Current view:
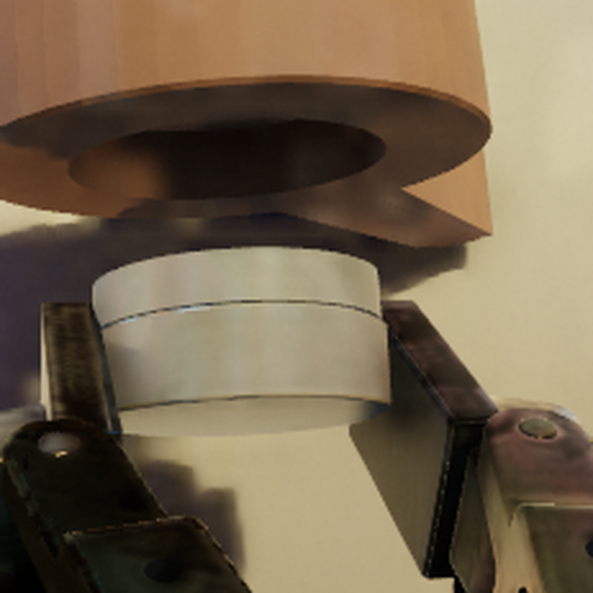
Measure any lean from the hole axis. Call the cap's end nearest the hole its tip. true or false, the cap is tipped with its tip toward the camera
false

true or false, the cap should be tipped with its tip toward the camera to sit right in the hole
true

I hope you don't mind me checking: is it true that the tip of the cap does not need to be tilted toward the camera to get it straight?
No
